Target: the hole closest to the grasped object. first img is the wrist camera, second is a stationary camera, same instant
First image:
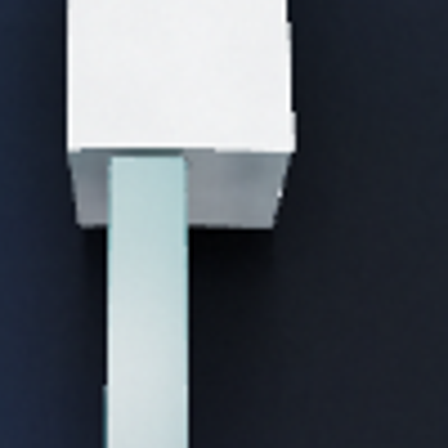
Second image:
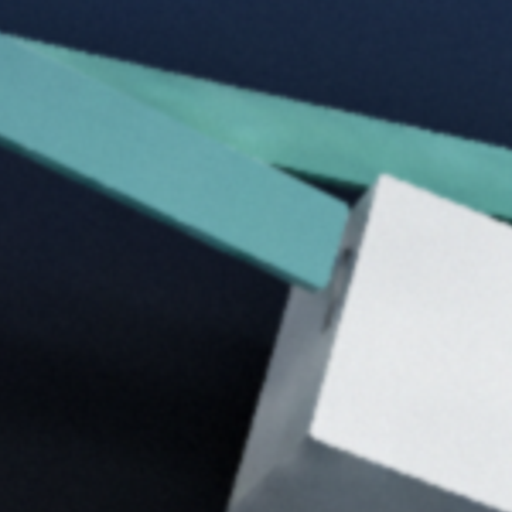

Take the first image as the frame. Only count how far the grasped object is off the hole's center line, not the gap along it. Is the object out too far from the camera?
No
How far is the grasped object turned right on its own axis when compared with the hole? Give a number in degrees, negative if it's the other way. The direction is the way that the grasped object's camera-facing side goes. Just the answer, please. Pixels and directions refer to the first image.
2
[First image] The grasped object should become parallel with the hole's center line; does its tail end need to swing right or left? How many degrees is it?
0°
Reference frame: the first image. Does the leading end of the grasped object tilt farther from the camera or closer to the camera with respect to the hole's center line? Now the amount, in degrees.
Farther, 7°
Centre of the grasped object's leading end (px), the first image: (147, 160)
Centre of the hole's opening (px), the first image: (149, 164)
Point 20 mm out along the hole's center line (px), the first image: (150, 316)
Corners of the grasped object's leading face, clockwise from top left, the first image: (110, 156), (185, 158), (184, 165), (110, 164)
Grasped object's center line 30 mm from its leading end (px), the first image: (147, 393)
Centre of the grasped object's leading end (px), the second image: (334, 250)
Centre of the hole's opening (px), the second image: (337, 285)
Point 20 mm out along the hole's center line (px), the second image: (112, 195)
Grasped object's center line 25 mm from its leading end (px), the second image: (57, 116)
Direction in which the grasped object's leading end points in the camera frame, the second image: [0.85, 0.43, 0.30]
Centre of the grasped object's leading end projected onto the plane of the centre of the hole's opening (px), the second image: (358, 260)
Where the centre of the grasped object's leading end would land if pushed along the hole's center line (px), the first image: (147, 145)
